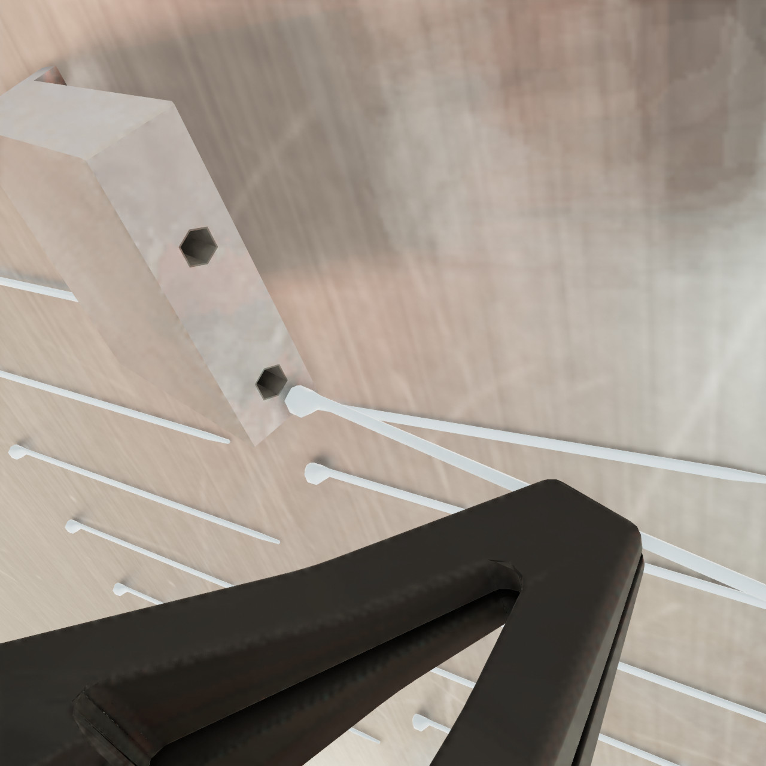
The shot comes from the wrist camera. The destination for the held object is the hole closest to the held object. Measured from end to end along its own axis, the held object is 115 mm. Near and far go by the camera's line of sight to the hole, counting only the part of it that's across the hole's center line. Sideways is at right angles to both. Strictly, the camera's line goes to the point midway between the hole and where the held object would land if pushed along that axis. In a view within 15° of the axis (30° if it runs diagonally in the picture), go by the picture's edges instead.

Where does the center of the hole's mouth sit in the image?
(271, 382)

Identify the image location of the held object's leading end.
(290, 396)

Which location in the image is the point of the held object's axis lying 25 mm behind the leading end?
(407, 447)

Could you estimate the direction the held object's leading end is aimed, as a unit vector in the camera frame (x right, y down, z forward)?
[-0.74, -0.29, 0.60]

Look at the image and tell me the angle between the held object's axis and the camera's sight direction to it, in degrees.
48

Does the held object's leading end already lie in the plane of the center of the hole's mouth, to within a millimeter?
Yes

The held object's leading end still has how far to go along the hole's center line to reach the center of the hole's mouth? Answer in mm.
0.6 mm

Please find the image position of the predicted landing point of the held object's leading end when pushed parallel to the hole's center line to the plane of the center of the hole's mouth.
(288, 395)

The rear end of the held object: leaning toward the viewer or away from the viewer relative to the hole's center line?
Away

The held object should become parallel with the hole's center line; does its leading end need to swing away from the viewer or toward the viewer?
Away

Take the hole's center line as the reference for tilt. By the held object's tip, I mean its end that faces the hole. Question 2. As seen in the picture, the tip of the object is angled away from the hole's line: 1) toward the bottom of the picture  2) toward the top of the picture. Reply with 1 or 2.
1

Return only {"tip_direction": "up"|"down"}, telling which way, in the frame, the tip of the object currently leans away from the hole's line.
{"tip_direction": "down"}

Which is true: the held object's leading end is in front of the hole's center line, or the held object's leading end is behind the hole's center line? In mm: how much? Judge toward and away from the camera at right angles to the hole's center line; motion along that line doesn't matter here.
4.4 mm behind

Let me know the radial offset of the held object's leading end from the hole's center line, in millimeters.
4.4
